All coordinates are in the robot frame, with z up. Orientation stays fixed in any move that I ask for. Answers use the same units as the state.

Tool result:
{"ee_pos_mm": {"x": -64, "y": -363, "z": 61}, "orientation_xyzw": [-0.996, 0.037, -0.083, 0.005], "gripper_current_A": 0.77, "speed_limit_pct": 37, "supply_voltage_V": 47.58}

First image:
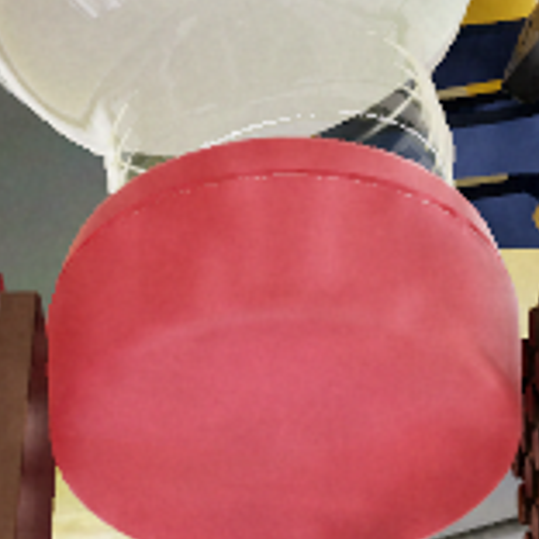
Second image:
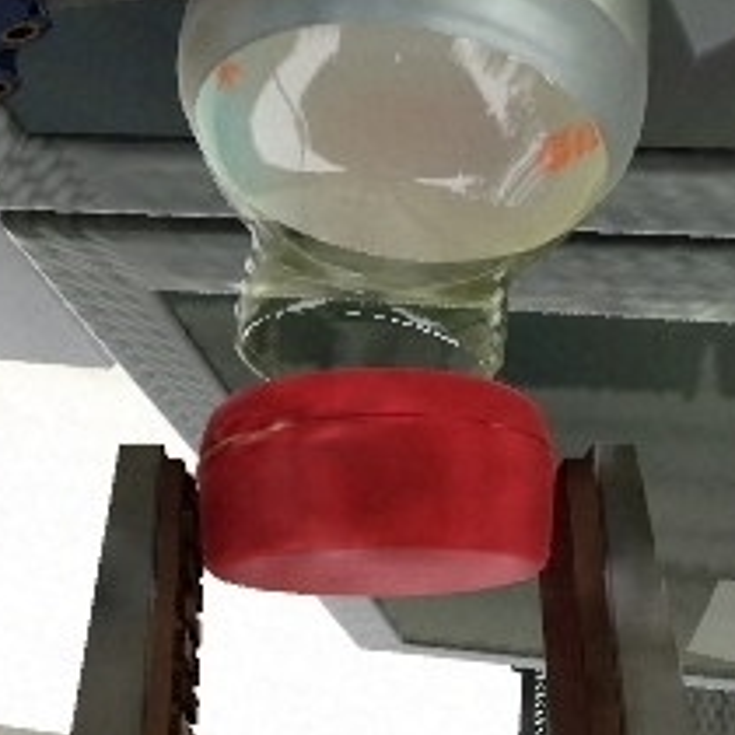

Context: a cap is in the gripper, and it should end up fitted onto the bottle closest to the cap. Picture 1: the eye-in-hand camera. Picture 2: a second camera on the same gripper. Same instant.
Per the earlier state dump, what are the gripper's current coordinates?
{"x": -64, "y": -363, "z": 61}
